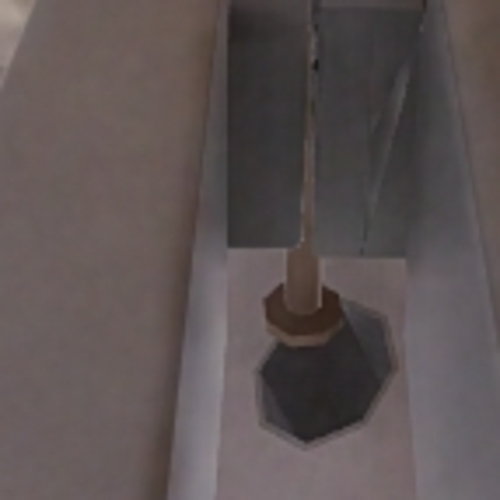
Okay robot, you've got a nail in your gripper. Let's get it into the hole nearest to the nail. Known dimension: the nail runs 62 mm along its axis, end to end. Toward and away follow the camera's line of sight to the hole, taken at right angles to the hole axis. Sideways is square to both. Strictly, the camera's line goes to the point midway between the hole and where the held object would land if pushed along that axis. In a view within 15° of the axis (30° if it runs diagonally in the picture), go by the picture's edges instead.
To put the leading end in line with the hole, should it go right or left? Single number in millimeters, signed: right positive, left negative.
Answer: -0.4
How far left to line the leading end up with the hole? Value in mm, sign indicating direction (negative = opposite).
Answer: 0.4
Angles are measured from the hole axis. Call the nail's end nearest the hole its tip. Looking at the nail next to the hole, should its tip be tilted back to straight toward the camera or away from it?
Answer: Its tip should be tilted back away from the camera.
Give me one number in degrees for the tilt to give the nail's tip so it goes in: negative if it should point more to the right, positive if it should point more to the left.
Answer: -25°
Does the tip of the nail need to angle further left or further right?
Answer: Further right
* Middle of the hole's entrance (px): [324, 369]
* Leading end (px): [302, 317]
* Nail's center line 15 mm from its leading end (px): [307, 145]
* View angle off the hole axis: 42°
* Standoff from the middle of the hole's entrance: 6.1 mm
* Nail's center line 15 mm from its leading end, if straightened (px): [232, 182]
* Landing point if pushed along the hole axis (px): [329, 368]
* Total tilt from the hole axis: 25°
